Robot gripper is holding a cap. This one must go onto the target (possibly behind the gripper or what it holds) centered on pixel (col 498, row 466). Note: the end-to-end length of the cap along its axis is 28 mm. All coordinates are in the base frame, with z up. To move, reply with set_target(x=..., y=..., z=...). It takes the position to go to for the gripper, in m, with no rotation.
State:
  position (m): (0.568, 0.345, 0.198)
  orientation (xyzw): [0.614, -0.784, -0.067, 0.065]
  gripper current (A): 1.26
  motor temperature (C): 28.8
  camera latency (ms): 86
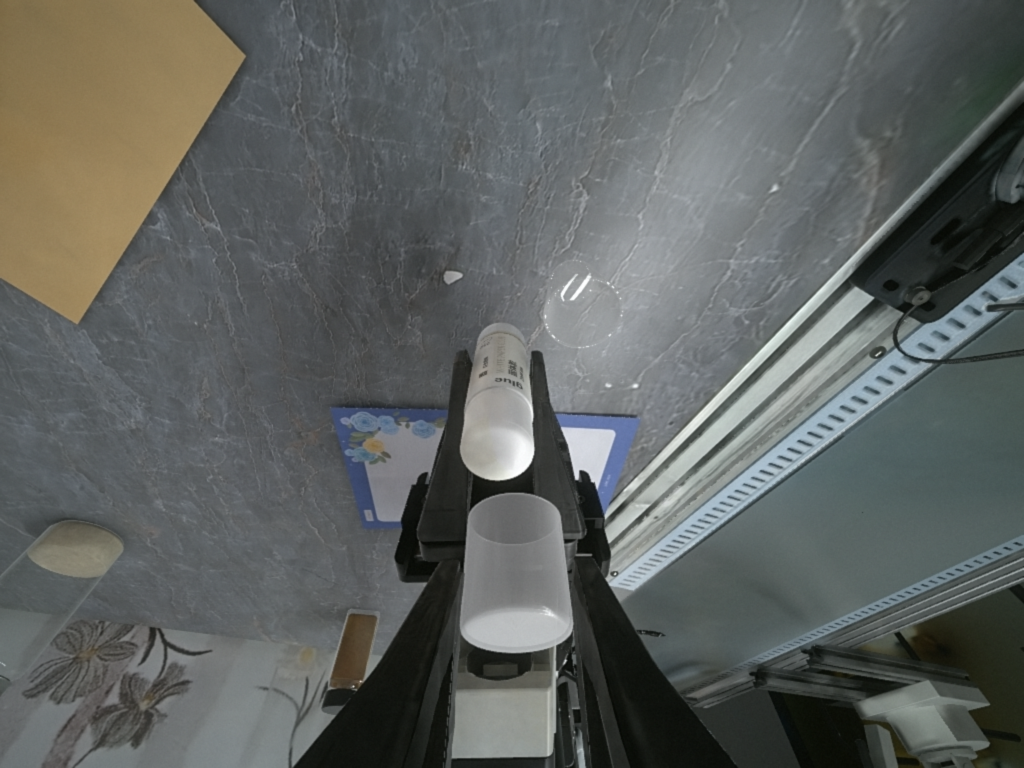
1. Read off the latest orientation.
[0.614, -0.784, -0.067, 0.065]
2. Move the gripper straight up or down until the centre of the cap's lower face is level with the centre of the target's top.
set_target(x=0.568, y=0.345, z=0.180)
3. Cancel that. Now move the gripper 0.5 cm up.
set_target(x=0.568, y=0.345, z=0.203)
